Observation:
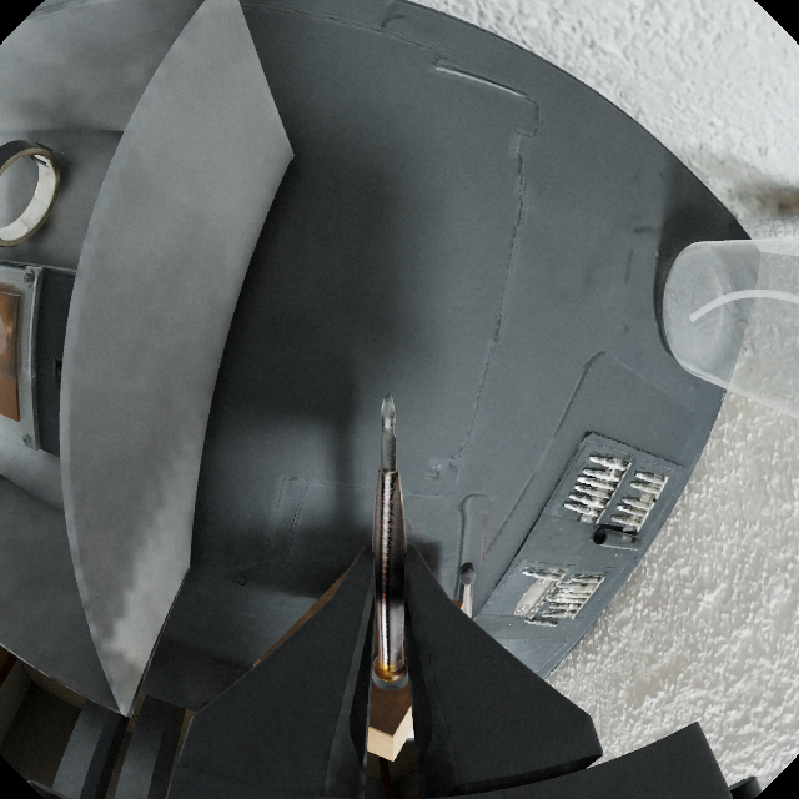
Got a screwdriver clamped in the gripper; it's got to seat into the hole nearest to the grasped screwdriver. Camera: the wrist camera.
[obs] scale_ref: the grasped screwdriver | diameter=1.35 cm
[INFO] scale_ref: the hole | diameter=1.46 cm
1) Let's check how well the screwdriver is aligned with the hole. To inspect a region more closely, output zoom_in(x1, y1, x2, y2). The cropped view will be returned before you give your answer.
zoom_in(310, 550, 450, 690)
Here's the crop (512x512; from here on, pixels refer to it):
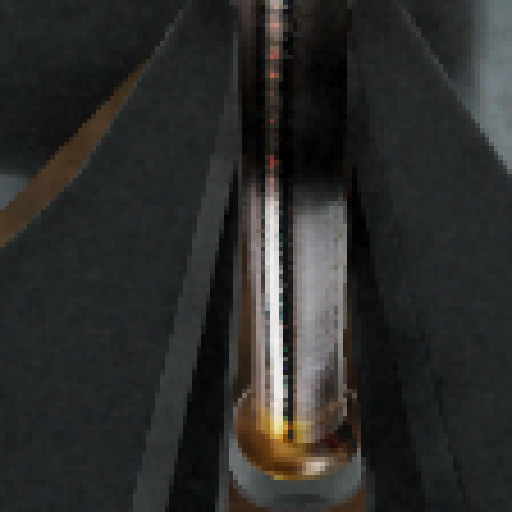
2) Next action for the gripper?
Move the screwdriver 1.5 mm nearer to the camera. Then guide it straight in.
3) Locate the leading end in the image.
(299, 435)
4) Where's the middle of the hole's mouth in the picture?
(297, 451)
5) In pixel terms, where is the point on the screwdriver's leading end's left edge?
(233, 435)
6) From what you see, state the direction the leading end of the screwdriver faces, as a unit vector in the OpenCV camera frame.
[-0.01, 0.96, 0.27]
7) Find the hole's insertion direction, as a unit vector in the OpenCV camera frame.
[-0.01, 0.96, 0.28]
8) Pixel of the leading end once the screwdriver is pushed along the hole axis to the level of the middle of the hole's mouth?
(299, 440)
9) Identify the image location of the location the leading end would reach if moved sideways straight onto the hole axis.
(297, 447)
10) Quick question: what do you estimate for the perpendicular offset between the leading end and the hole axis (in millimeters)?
1.5
